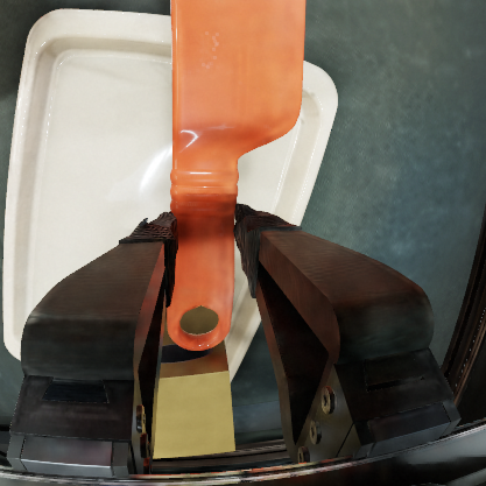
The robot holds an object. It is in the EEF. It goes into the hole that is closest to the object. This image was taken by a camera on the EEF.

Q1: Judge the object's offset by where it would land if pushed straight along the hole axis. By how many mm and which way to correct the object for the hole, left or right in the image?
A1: 8.8 mm left
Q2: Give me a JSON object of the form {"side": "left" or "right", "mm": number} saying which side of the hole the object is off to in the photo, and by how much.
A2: {"side": "right", "mm": 8.8}
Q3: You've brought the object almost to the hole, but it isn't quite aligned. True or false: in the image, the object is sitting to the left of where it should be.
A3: False
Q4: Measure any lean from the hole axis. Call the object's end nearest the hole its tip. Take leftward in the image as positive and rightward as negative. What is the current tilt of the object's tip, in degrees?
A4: 10°
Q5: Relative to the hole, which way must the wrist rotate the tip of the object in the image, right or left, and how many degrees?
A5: Right, 10 degrees
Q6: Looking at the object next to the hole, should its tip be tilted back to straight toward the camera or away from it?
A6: Its tip should be tilted back toward the camera.
